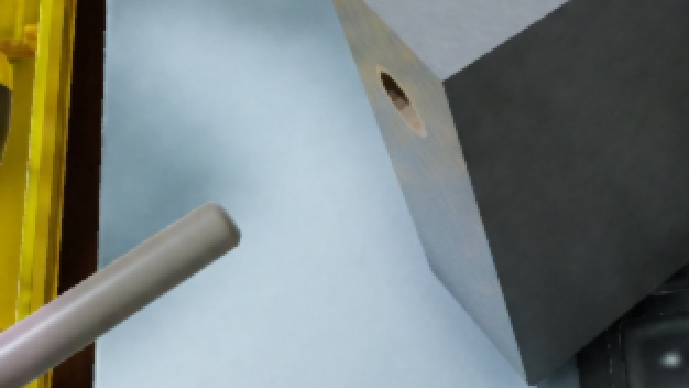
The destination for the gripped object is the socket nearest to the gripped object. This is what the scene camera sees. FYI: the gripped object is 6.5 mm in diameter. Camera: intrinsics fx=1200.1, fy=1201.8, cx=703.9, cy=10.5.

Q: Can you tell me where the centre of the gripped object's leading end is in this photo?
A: (231, 218)

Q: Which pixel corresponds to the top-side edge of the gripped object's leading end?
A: (215, 196)

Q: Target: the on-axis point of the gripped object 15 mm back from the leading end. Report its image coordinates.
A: (114, 294)

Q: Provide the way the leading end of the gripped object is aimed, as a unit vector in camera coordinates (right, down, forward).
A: [0.78, -0.53, 0.32]

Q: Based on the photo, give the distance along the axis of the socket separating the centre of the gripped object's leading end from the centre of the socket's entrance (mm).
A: 22.8

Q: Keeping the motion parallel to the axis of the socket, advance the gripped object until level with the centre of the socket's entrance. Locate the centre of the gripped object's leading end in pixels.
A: (392, 114)

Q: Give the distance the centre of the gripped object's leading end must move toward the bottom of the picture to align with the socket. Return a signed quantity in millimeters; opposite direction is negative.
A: -0.8

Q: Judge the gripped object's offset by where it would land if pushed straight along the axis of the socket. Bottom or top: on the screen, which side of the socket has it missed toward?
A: bottom

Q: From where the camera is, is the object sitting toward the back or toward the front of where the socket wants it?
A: back

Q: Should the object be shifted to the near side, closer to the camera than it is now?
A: Yes

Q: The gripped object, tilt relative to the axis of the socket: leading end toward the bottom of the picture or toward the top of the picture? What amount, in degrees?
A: 0°

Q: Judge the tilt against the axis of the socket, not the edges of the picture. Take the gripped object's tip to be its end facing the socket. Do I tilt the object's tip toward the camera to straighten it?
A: No.
